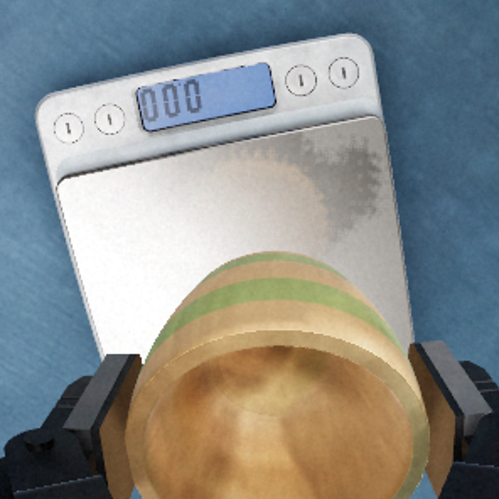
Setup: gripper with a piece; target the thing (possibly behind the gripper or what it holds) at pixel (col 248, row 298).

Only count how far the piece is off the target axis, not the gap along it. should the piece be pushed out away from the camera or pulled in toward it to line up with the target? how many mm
pushed out away from the camera, 8 mm

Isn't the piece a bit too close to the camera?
Yes

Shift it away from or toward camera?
Away

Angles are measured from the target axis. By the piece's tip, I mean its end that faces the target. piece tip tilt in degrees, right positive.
4

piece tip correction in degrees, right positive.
-4

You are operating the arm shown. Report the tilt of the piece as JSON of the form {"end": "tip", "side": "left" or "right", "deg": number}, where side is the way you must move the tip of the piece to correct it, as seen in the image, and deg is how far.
{"end": "tip", "side": "left", "deg": 4}

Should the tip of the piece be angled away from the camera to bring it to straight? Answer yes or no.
yes

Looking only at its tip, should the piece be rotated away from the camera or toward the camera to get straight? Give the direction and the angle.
Away from the camera, 5°

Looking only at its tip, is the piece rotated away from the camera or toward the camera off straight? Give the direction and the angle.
Toward the camera, 5°

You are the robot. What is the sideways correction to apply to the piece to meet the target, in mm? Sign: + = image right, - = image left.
-6 mm
